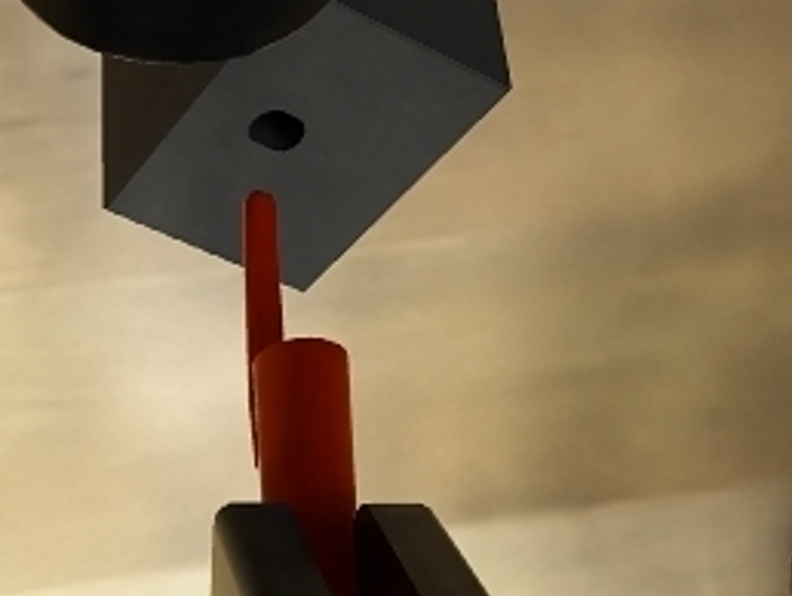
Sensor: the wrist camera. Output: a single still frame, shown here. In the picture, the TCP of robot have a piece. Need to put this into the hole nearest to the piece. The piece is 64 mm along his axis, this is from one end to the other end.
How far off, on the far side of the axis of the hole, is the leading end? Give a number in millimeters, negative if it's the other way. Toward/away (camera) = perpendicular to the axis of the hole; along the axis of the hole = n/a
2.8

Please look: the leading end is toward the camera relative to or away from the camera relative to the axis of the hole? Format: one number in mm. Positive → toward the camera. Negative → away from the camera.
-2.8

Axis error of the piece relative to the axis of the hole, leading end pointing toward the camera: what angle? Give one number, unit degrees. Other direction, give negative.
11.2

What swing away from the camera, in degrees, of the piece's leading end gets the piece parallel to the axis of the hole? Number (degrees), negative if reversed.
11.2

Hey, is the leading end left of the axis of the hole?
yes
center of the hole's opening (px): (277, 130)
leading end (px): (259, 194)
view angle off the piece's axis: 55.9°
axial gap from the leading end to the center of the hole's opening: 6.3 mm
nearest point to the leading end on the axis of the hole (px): (280, 172)
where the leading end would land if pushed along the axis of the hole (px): (256, 152)
